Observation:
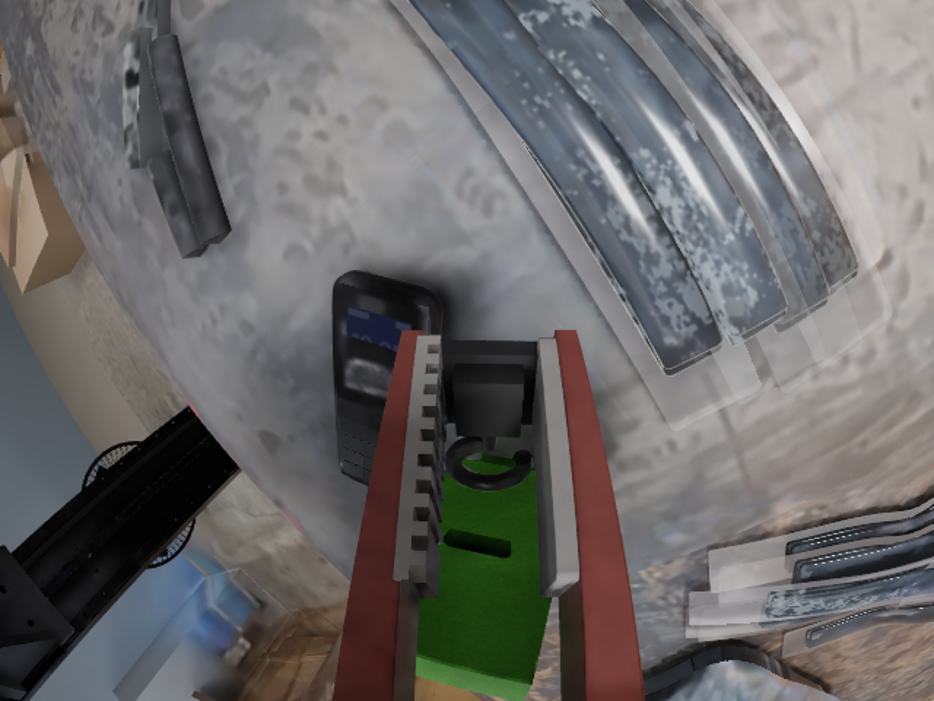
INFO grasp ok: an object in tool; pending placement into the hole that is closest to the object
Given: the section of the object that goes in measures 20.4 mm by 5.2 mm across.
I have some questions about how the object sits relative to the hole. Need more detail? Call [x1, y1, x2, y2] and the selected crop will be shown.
[340, 290, 700, 650]
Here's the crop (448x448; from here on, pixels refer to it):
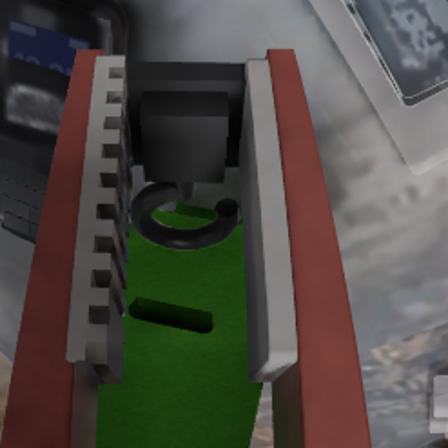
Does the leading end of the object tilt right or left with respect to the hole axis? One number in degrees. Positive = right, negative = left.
-1.0
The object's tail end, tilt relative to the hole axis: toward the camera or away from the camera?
Toward
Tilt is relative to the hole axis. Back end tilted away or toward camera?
toward
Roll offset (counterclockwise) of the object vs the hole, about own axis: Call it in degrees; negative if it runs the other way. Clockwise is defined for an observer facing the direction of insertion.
12.7
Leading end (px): [183, 246]
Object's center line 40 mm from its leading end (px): [185, 92]
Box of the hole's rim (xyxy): [128, 297, 215, 333]
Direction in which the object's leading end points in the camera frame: [0.03, 0.77, 0.64]
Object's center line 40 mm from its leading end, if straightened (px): [179, 86]
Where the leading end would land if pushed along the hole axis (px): [185, 315]
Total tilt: 2.3 degrees
